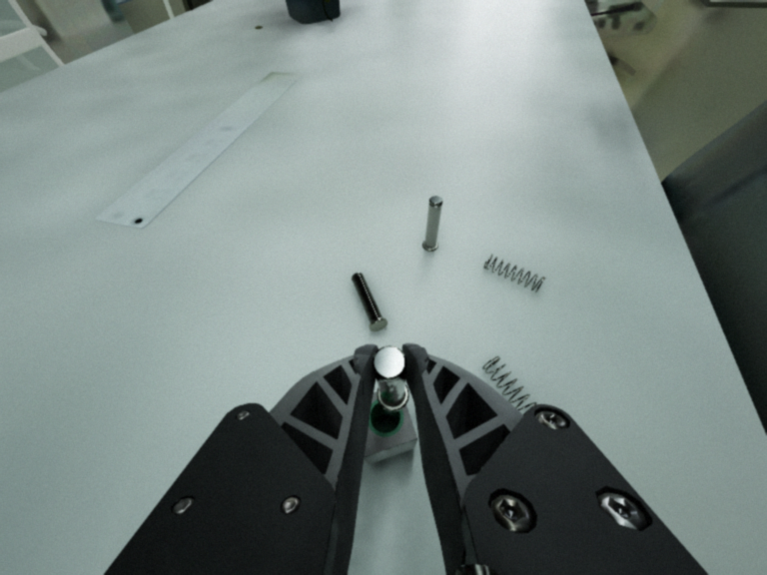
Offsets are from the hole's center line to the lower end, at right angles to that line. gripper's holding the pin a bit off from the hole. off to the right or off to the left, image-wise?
to the right
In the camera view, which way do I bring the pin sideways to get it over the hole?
To the left
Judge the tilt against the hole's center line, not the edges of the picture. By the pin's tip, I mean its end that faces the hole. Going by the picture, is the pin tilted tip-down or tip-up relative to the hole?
tip-up
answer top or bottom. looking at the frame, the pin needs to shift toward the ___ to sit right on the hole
bottom
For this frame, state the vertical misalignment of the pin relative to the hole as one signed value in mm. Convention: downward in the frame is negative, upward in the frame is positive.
+3.6 mm
